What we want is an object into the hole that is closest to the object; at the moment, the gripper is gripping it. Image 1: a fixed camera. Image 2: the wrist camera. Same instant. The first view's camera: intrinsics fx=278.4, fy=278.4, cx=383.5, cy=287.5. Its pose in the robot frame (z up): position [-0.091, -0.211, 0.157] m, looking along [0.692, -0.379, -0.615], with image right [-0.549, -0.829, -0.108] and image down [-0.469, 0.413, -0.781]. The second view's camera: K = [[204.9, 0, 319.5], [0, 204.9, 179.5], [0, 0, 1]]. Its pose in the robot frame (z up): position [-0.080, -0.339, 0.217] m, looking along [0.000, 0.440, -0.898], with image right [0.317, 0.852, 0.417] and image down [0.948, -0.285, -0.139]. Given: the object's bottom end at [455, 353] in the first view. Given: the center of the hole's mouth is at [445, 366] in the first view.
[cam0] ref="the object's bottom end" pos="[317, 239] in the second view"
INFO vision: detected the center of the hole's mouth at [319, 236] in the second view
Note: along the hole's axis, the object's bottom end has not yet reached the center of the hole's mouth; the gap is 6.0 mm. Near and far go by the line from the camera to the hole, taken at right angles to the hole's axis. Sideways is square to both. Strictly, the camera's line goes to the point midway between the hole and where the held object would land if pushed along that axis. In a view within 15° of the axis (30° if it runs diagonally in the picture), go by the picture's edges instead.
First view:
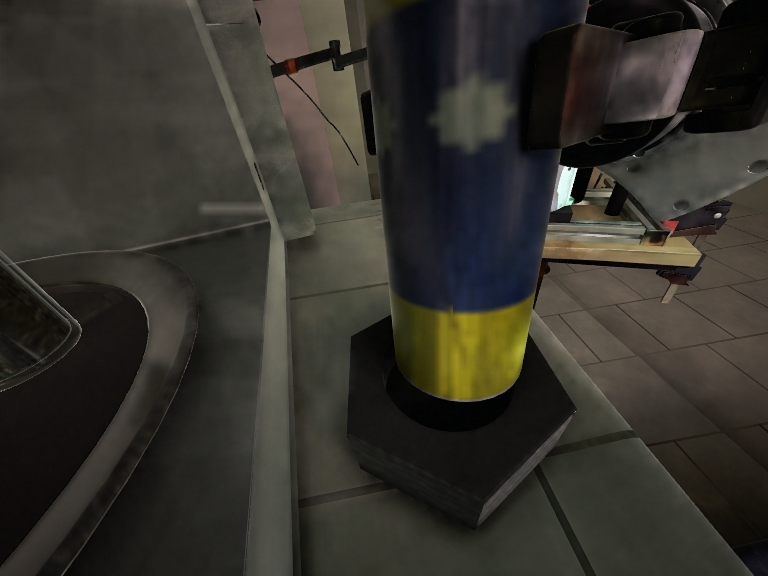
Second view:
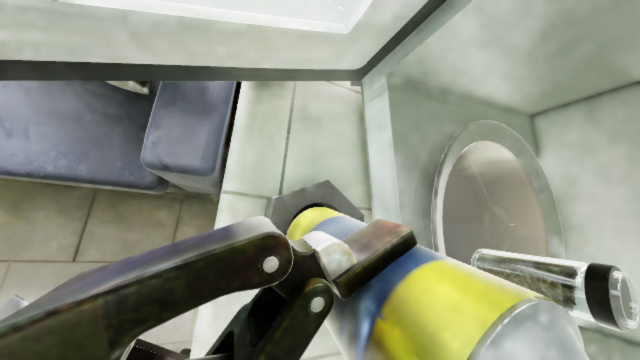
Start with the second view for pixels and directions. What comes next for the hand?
Tilt the object's tail end 11 deg toward the top of the picture, pivoting on its leading end. Move the object 3 mm toward the top of the picture and 5 mm further from the camera. Then slide it straight in.
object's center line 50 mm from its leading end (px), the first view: [458, 255]
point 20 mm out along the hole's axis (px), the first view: [446, 338]
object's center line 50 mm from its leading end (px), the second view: [343, 262]
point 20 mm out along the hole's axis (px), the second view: [329, 239]
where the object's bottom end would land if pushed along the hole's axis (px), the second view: [314, 238]
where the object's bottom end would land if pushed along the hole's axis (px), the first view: [454, 361]
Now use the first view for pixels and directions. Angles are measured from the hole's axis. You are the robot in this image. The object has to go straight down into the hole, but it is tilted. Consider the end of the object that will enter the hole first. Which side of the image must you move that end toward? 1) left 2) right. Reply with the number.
1
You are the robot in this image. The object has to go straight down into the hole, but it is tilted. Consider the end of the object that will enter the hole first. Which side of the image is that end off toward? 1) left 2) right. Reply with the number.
2
